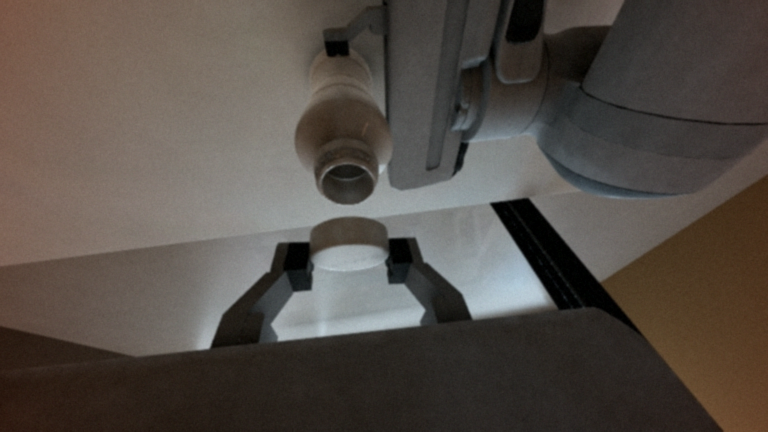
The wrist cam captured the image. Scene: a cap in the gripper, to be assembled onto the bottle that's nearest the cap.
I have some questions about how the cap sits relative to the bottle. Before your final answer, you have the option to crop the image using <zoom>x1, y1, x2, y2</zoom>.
<zoom>250, 80, 440, 270</zoom>
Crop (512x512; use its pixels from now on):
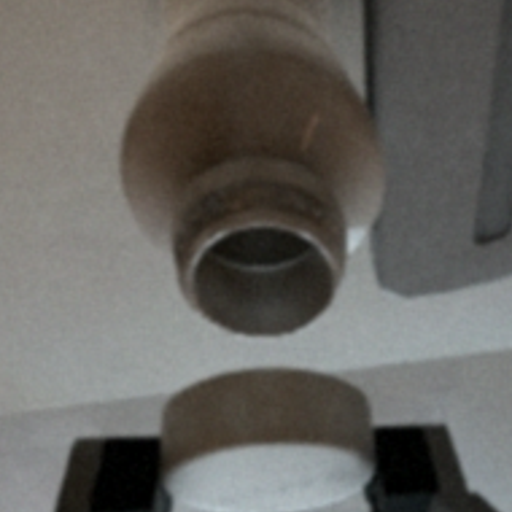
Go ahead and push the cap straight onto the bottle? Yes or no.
No. Swing the cap's rear end 12° nearer to the camera, pivoting on its leading end. Shift the cap 6.5 mm nearer to the camera. Then slide it straight on.
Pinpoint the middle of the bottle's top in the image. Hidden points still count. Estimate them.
(264, 285)
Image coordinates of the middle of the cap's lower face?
(269, 417)
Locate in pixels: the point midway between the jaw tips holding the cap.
(269, 446)
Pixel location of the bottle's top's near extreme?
(260, 219)
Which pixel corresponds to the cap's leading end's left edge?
(163, 422)
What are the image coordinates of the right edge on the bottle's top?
(341, 283)
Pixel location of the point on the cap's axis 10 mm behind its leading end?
(270, 467)
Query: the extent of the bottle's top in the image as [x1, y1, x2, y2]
[183, 220, 341, 340]
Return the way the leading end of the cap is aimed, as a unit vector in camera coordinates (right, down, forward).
[-0.10, -0.86, 0.50]
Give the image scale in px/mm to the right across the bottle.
4.7
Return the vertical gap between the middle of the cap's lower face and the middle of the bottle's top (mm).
30.5 mm
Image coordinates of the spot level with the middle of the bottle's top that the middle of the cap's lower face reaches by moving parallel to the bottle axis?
(262, 308)
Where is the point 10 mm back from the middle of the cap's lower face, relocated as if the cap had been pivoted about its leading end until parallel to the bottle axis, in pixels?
(271, 462)
